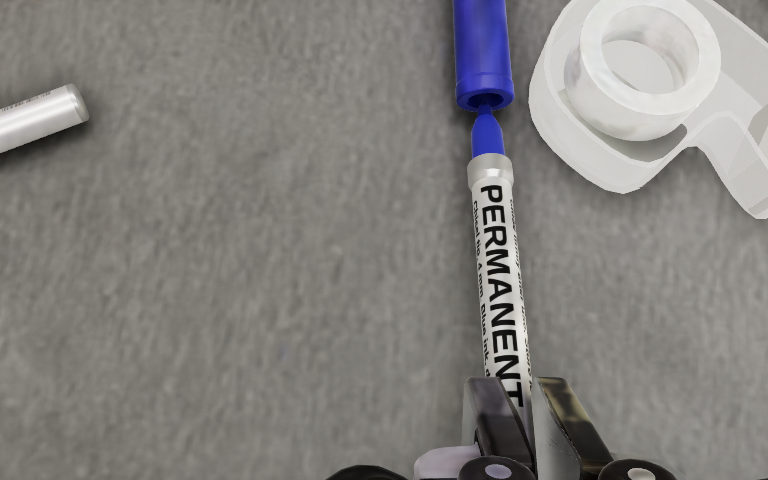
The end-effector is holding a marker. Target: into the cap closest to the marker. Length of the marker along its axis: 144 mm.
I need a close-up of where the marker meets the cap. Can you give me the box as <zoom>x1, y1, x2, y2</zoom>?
<zoom>430, 70, 600, 240</zoom>
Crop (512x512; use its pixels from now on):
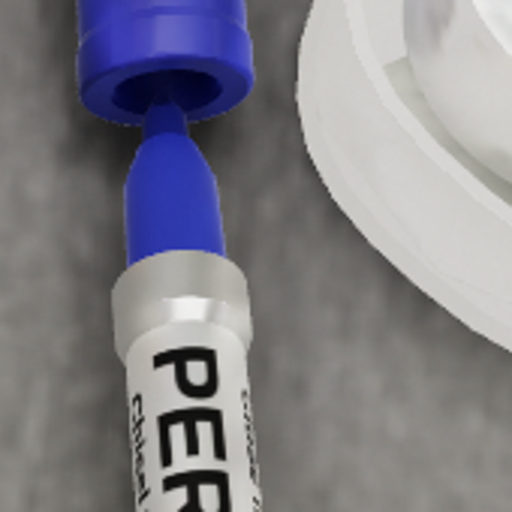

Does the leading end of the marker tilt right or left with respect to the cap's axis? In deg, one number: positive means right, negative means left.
-1.0

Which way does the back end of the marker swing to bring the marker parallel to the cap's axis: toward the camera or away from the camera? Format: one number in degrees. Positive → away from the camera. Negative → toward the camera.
19.9

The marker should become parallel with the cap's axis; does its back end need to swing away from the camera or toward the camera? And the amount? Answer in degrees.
19.9° away
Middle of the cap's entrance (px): [166, 93]
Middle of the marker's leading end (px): [161, 97]
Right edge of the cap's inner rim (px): [219, 88]
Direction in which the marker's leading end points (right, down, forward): [0.01, -0.83, 0.56]
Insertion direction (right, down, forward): [-0.03, -0.97, 0.25]
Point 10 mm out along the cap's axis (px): [172, 196]
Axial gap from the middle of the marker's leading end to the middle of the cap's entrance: 0 mm
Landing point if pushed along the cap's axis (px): [161, 93]
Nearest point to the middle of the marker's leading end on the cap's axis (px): [166, 98]
